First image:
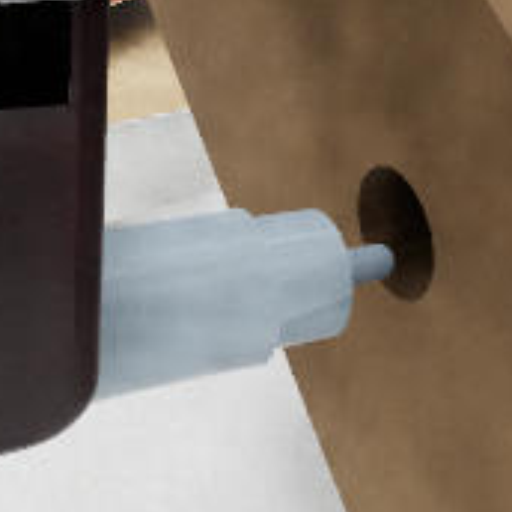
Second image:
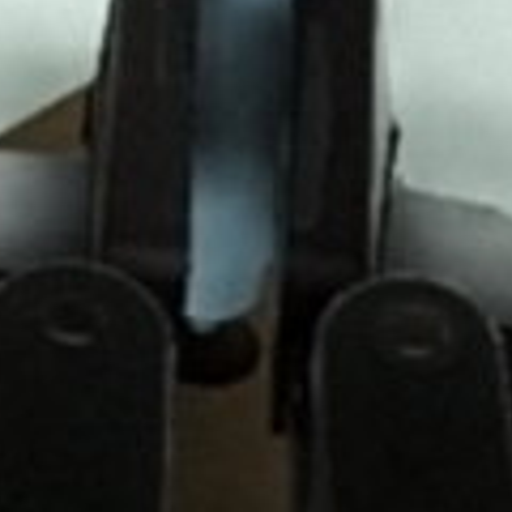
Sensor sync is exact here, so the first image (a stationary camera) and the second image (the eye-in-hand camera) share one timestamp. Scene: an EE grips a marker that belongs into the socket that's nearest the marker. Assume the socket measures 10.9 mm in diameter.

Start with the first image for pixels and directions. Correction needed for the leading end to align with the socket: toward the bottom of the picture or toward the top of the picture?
Up

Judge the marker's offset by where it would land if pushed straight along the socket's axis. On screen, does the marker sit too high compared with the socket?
No

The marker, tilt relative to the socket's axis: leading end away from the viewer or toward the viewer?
Away

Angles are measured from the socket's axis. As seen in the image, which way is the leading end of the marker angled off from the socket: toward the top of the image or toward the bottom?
bottom

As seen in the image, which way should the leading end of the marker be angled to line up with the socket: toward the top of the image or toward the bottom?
top

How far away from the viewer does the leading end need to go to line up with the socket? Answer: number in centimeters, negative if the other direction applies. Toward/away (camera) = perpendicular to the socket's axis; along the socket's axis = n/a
-0.10

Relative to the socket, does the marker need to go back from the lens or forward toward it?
Forward toward the lens, 1.0 mm.
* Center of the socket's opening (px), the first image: (393, 233)
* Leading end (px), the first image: (391, 259)
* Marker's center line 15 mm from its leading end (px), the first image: (217, 291)
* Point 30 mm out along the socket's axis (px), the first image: (1, 339)
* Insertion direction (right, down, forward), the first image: [0.88, -0.16, 0.44]
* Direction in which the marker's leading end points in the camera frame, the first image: [0.87, -0.06, 0.48]
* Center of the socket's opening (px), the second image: (204, 345)
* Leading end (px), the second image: (203, 327)
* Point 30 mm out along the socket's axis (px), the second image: (242, 89)
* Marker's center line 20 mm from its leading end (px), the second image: (223, 177)
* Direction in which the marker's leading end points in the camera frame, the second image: [-0.07, 0.76, 0.65]
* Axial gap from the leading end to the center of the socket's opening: 0.03 cm
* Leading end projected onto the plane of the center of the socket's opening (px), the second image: (202, 329)
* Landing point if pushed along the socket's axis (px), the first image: (394, 258)
